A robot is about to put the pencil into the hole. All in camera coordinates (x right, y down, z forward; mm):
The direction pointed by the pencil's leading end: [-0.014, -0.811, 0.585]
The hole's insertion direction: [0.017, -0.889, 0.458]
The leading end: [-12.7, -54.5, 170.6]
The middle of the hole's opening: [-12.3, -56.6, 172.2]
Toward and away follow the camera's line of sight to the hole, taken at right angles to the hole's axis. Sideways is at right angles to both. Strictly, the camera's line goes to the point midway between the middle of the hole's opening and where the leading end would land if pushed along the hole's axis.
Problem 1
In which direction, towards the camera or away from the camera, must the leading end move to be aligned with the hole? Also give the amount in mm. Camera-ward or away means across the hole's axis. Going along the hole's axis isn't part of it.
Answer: 0 mm
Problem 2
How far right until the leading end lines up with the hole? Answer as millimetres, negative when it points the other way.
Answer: 0
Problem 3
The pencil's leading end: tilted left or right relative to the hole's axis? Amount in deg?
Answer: 1° left
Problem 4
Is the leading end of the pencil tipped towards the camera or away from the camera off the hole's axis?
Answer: Away
